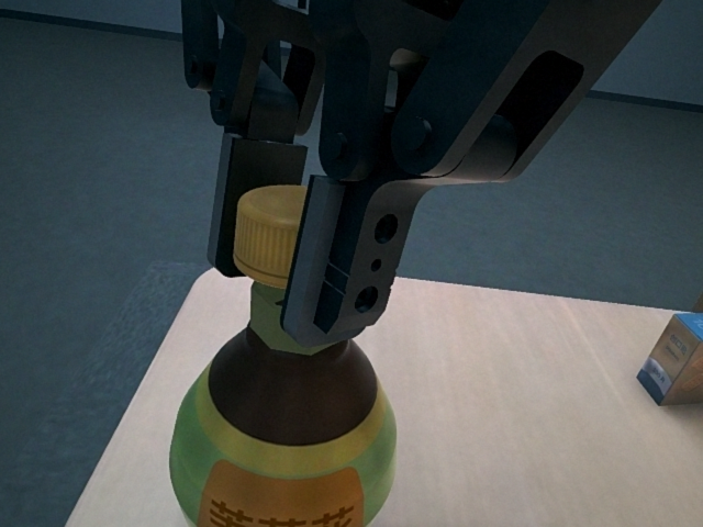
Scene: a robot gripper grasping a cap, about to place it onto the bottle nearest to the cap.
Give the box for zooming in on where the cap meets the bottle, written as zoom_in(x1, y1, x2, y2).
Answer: zoom_in(200, 170, 410, 380)
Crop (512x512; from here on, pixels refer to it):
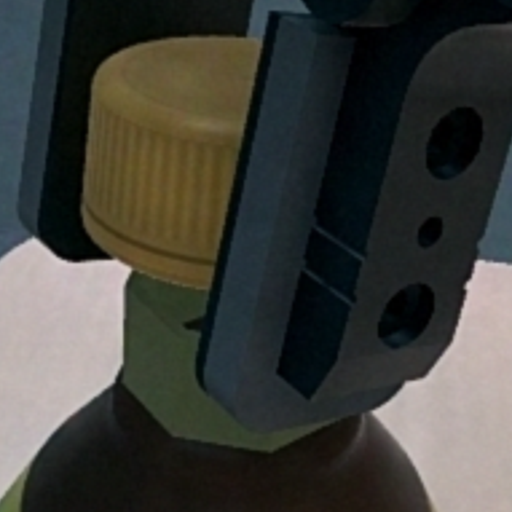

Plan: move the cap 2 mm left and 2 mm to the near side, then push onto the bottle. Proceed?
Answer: No. That move goes the wrong way. Swing the cap's top 7.0 degrees to the near side, pivoting on its lower end. Shift the cap 2 mm right and 2 mm to the near side. Then push it straight on.

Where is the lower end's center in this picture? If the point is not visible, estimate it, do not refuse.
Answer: [236, 225]

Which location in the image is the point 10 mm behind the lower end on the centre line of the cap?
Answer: [243, 137]

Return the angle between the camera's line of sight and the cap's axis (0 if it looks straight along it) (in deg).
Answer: 64.6 degrees

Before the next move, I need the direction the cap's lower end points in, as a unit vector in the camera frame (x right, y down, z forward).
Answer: [-0.12, 0.90, 0.42]

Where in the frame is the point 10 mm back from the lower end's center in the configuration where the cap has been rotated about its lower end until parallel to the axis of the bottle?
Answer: [243, 142]

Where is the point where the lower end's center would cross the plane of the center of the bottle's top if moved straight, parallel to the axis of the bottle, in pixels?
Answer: [233, 265]
